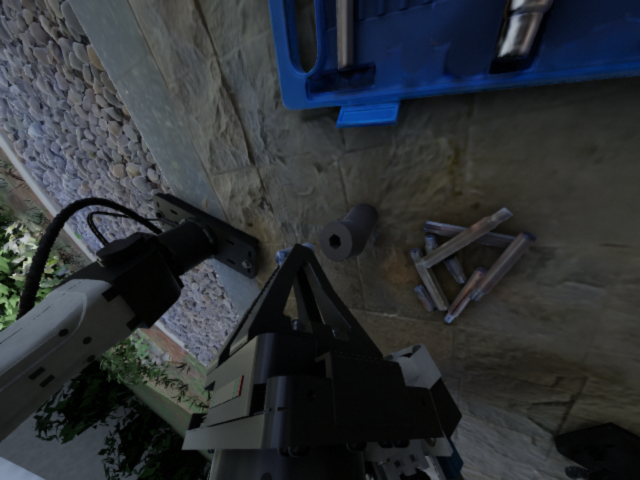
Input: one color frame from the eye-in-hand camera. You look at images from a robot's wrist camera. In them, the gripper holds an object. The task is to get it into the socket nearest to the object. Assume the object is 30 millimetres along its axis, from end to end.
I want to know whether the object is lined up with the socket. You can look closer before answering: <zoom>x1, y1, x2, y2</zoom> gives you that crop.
<zoom>240, 180, 340, 280</zoom>
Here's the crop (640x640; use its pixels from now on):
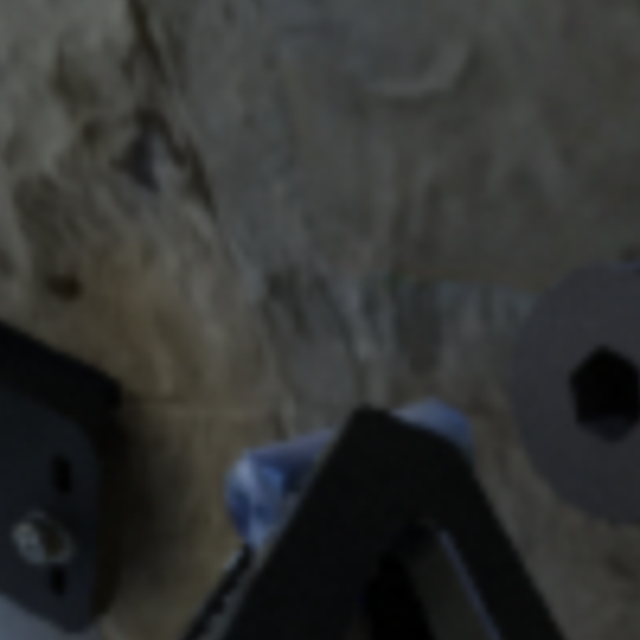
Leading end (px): (445, 444)
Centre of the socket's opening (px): (606, 395)
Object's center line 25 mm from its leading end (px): (288, 494)
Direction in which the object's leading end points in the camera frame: [0.63, -0.18, 0.76]
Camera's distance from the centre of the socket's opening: 17.2 cm
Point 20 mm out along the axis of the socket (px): (501, 416)
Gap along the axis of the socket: 19.4 mm
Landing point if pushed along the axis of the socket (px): (548, 422)
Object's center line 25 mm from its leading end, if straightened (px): (282, 478)
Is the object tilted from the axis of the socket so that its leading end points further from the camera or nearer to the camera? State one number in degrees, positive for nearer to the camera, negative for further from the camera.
-1
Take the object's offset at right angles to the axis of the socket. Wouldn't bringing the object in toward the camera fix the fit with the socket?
Yes
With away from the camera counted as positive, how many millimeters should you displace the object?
-10.3 mm
